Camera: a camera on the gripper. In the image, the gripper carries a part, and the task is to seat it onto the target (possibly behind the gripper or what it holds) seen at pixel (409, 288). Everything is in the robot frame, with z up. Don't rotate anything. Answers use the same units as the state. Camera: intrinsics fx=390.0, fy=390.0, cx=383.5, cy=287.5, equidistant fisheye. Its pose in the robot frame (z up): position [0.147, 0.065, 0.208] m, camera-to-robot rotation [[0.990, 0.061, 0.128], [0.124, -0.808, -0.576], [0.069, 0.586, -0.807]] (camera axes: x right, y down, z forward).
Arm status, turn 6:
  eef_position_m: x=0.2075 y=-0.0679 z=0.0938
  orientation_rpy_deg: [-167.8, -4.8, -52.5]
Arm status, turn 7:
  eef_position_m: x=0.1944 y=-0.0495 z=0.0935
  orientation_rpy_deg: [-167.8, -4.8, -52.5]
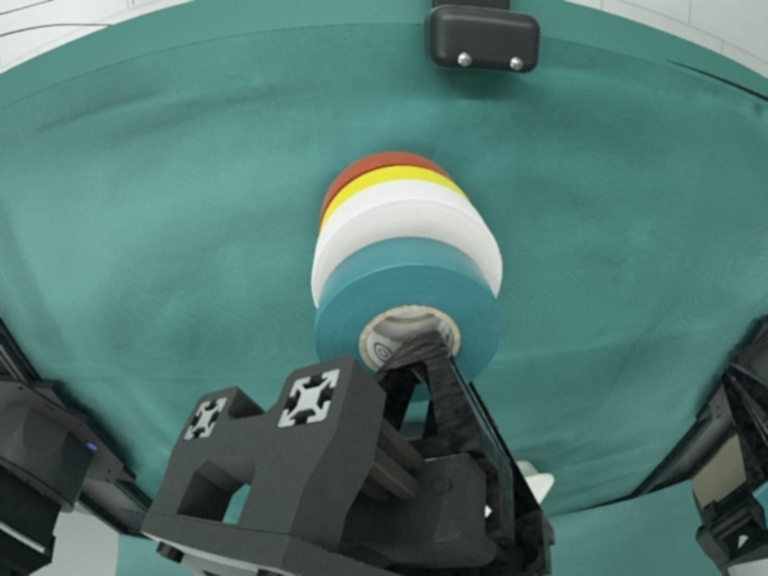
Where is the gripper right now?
x=0.1944 y=-0.0495 z=0.0935
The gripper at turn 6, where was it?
x=0.2075 y=-0.0679 z=0.0938
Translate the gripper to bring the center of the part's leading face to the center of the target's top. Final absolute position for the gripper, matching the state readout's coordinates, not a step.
x=0.1947 y=-0.0394 z=0.0902
